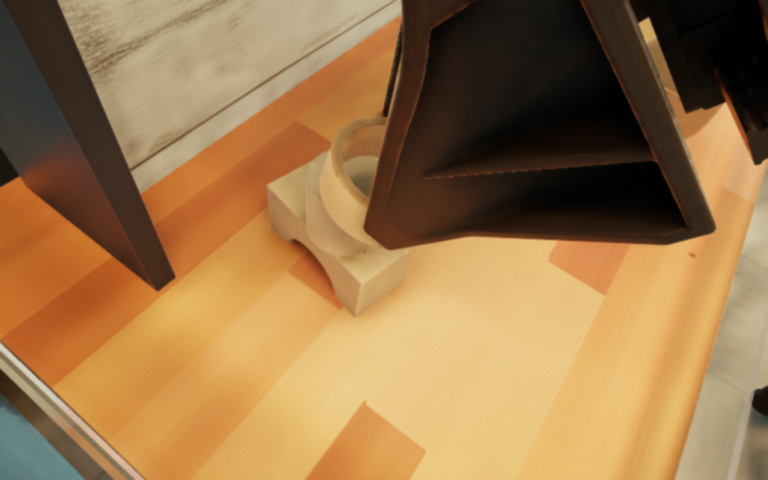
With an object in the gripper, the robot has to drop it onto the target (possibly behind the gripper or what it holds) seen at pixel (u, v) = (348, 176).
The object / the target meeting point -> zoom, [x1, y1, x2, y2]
[270, 80, 520, 330]
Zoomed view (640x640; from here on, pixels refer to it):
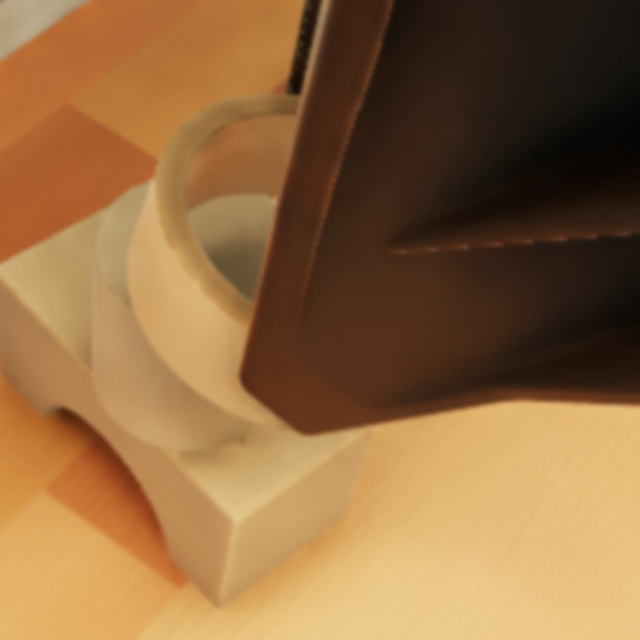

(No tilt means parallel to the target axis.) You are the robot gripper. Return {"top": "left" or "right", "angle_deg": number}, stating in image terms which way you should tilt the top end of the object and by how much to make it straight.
{"top": "left", "angle_deg": 11}

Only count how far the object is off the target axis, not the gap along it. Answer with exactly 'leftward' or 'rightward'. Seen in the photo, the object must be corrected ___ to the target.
leftward

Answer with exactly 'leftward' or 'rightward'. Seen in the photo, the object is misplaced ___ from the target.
rightward

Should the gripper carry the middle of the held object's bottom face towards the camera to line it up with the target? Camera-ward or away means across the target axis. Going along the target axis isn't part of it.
no

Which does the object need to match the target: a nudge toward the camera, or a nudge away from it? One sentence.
It needs a nudge away from the camera.
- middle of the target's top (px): (200, 248)
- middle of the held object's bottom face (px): (283, 296)
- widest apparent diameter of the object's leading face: 321 px
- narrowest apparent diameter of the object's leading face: 239 px
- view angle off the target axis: 43°
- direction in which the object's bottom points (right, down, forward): [-0.32, 0.52, 0.79]
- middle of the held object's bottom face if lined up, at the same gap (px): (204, 212)
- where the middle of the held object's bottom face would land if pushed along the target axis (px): (277, 331)
